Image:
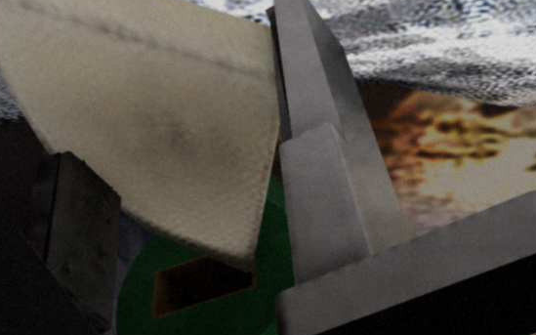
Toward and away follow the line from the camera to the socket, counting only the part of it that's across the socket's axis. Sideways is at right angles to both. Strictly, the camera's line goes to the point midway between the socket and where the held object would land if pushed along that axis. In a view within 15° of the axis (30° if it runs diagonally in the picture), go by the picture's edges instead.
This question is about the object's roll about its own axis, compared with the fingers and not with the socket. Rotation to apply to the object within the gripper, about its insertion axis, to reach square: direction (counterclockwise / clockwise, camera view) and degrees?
counterclockwise, 11°
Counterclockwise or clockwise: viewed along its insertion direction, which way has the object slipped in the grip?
It has slipped clockwise in the grip.
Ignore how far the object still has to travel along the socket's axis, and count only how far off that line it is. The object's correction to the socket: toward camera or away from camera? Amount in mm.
Away from camera, 7.8 mm.
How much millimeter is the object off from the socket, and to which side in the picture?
12.2 mm to the right
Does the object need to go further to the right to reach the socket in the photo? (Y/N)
N
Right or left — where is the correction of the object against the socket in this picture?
Left
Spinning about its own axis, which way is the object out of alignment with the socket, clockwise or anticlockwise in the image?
It's out clockwise.
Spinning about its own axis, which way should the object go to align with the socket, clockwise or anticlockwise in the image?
It should go anticlockwise.
